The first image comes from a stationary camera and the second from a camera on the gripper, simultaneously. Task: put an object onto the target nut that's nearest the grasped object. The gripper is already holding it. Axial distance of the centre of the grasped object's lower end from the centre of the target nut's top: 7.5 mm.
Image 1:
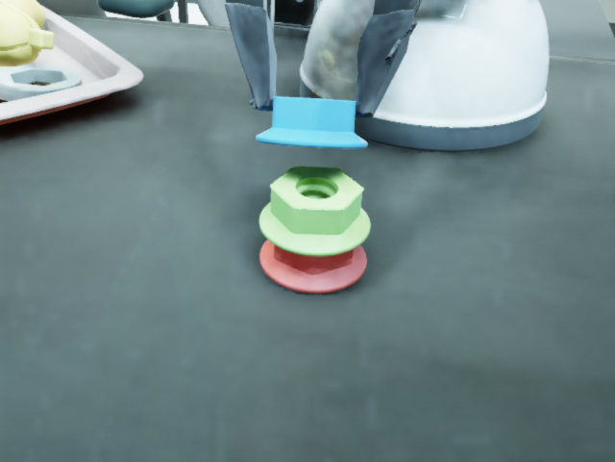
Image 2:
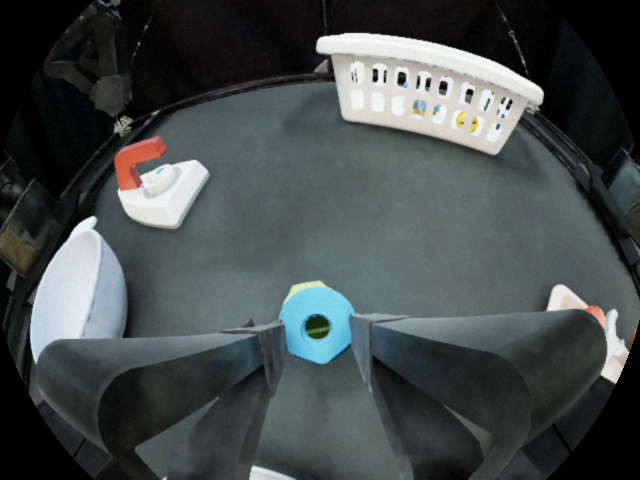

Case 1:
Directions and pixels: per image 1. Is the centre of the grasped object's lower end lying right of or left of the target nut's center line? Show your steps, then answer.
Lower end at [311, 144], target nut at [317, 186]
Gap along the axis ≈ 7.5 mm
Pushed straight on, it lands at [310, 165]
Its miss has a component of 8.0 px left
Scale that way ≈ 3.28 px/mm
Offset = 8.0 / 3.28 = 2.4 mm
=> left
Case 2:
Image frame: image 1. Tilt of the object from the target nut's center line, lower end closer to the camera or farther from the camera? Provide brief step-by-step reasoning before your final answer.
If it were straight, the object would be seen about 64° from end-on
It's seen about 87° from end-on
Its top leans 87 - 64 = 23° farther from the camera, so its lower end points closer to the camera
=> closer
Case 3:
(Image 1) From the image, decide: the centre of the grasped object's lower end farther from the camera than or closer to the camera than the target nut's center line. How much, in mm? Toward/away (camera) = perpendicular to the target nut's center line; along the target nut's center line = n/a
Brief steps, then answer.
Image 1: lower end at [311, 144], target nut at [317, 186]
Image 2: lower end at [317, 325], target nut at [310, 305]
Let g be the gap along the axis, d the offset away from image 1's camera, and s the offset to the right in image 1
s ≈ -2.4 mm
In image 1 it looks 12.8 mm out along the axis: 0.87 g + 0.5 d = 12.8
In image 2 it looks -9.6 mm out along the axis: 0.35 g - 0.93 d + 0.15 s = -9.6
Solving: g = 7.4 mm, d = 12.7 mm
=> farther, 12.7 mm
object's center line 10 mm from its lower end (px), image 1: [313, 111]
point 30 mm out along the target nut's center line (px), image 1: [323, 88]
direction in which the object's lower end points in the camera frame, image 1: [-0.06, 0.98, 0.20]
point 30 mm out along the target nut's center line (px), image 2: [302, 277]
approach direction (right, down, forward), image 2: [0.06, 0.59, 0.81]
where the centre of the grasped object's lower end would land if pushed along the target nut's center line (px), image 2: [318, 329]
